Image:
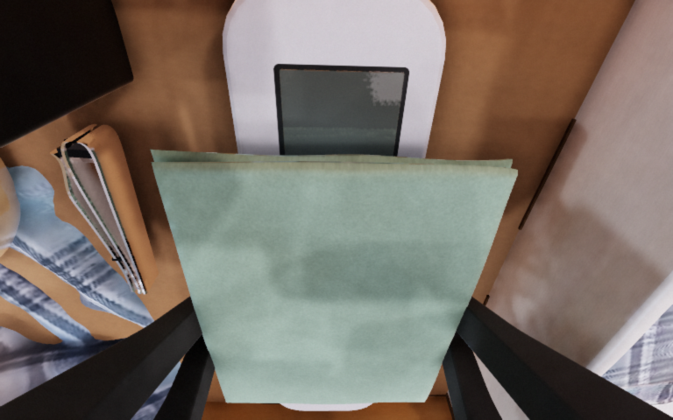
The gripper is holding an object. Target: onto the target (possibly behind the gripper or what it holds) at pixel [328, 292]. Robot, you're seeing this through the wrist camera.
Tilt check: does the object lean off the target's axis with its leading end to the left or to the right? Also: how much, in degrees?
0°
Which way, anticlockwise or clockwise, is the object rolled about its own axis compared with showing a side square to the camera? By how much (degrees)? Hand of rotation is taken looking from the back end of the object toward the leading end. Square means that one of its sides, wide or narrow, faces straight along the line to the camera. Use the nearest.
1° clockwise
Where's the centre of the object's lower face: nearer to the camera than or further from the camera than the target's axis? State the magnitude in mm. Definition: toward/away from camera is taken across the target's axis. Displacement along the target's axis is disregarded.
3 mm further
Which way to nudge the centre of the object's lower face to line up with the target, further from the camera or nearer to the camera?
nearer
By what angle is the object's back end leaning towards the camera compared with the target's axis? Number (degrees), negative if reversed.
-1
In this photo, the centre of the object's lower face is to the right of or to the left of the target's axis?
right
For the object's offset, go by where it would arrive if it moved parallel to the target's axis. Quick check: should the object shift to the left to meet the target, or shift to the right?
It should shift to the left.
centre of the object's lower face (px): (330, 302)
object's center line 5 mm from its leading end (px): (330, 317)
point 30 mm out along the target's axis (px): (327, 399)
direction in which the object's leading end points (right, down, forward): [-0.01, -0.60, 0.80]
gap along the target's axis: 1 mm
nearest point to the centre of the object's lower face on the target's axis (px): (328, 296)
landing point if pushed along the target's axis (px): (330, 298)
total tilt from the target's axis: 1°
